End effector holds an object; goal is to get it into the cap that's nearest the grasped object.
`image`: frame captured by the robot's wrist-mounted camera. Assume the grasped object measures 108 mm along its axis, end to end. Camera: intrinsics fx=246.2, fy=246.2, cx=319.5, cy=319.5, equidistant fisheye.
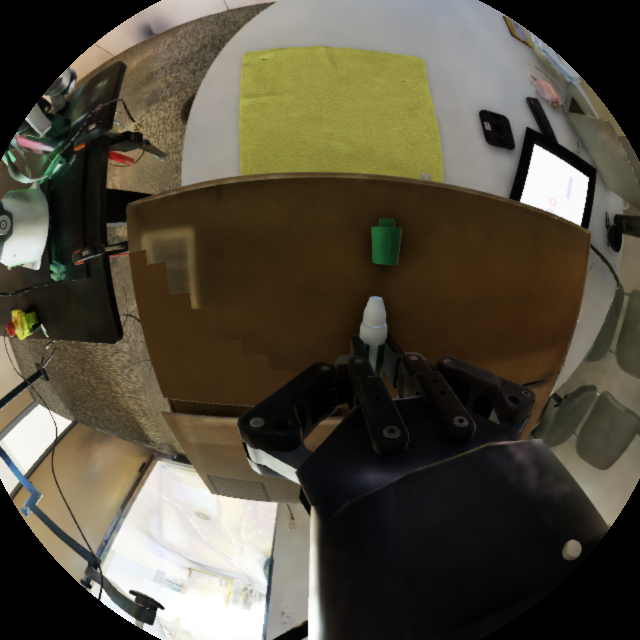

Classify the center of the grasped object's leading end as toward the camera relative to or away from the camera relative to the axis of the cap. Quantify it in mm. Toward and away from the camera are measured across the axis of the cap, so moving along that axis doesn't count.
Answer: Hard to tell from this view: probably between 19.0 mm toward and 7.0 mm away. A closer look or another angle would help.
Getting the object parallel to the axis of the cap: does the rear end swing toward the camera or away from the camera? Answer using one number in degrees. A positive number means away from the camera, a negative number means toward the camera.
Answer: -2
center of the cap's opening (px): [385, 263]
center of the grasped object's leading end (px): [376, 298]
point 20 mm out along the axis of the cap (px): [383, 293]
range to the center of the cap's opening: 16.0 cm
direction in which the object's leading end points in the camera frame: [0.00, -0.93, -0.36]
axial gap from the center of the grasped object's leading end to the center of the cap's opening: 21.1 mm
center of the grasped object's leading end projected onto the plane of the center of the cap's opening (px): [378, 264]
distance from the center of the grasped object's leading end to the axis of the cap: 10.3 mm
